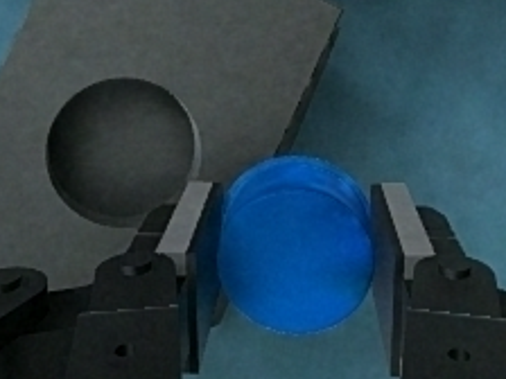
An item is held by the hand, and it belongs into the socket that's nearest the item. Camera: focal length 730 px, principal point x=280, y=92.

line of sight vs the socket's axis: 10°
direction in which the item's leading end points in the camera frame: [0.02, -0.24, 0.97]
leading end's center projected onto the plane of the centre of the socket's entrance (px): x=272, y=205
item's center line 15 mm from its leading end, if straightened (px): x=317, y=247
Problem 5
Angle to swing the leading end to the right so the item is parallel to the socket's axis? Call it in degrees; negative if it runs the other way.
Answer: -16
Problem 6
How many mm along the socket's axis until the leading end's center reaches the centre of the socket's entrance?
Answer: Unclear from nearly end-on: roughly 15 to 33 mm. A side view would settle it.
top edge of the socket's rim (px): x=124, y=77
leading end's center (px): x=296, y=227
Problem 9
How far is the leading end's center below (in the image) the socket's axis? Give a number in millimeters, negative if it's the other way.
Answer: 14
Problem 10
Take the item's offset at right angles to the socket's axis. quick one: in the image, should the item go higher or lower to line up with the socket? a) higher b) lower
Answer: a
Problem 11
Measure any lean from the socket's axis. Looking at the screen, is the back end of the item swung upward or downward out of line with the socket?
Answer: downward
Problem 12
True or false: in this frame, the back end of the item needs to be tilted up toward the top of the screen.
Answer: True
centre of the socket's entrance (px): x=125, y=153
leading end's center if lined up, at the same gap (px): x=130, y=170
